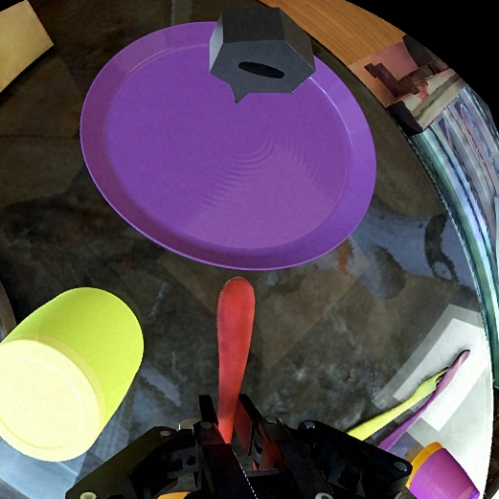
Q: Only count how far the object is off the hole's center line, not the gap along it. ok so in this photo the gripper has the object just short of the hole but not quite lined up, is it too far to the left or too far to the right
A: too far to the left
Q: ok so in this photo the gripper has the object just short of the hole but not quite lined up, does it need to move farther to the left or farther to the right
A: farther to the right
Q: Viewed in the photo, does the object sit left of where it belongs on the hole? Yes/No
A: Yes
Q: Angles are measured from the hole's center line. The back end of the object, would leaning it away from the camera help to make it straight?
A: No
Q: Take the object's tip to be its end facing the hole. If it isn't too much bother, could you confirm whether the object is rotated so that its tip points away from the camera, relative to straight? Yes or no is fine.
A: No
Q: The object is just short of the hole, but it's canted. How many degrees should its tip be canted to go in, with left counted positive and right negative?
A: +2°
